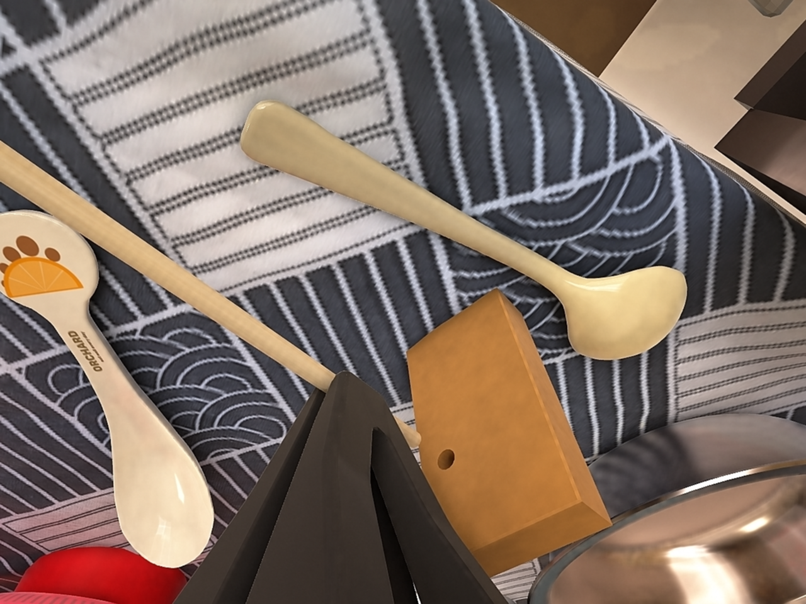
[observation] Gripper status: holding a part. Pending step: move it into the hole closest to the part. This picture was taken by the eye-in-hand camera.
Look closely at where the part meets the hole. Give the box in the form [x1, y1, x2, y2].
[400, 400, 500, 500]
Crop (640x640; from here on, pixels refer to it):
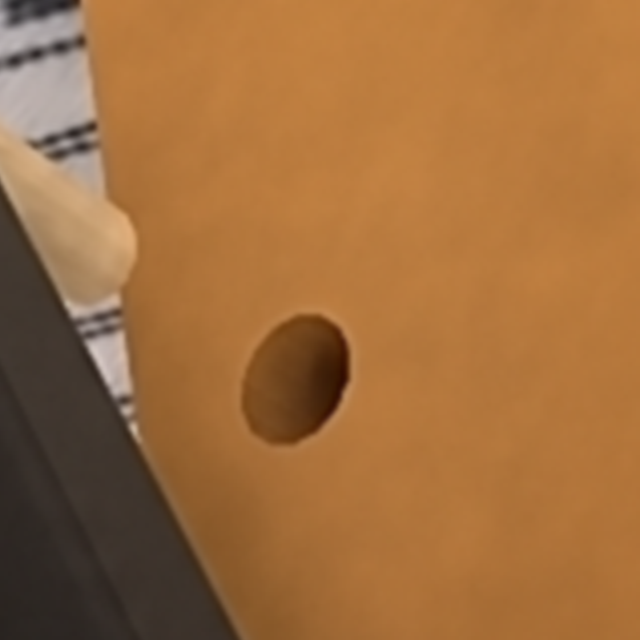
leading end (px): (101, 262)
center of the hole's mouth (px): (295, 379)
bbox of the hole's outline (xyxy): [241, 314, 349, 445]
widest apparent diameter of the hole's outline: 138 px
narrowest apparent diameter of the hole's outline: 99 px
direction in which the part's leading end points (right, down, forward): [0.59, 0.56, 0.58]
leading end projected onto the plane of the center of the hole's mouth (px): (316, 404)

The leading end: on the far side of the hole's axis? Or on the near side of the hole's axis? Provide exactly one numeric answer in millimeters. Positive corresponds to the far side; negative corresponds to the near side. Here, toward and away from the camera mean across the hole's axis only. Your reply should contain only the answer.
-2

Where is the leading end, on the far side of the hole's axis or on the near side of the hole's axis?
near side
